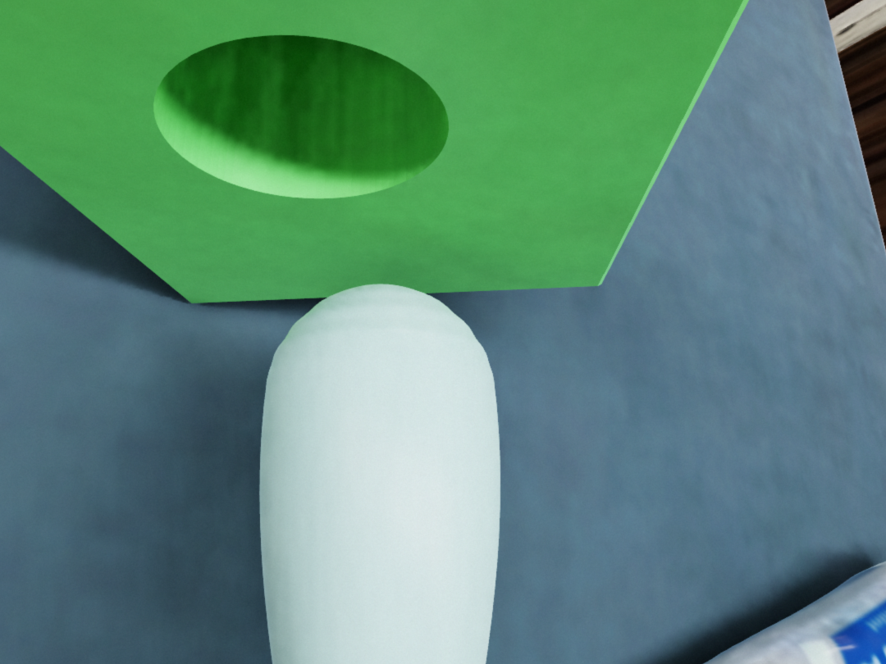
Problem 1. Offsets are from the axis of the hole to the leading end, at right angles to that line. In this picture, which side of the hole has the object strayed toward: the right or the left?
It has strayed toward the right.

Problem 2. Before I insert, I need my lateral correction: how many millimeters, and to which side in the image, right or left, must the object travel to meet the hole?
10 mm, left

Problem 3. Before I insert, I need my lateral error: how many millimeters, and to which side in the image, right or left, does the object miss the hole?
10 mm, right

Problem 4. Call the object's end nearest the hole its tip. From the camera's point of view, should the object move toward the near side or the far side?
Toward the near side.

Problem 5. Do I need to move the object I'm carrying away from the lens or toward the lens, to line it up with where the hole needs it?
I need to move it toward the lens.
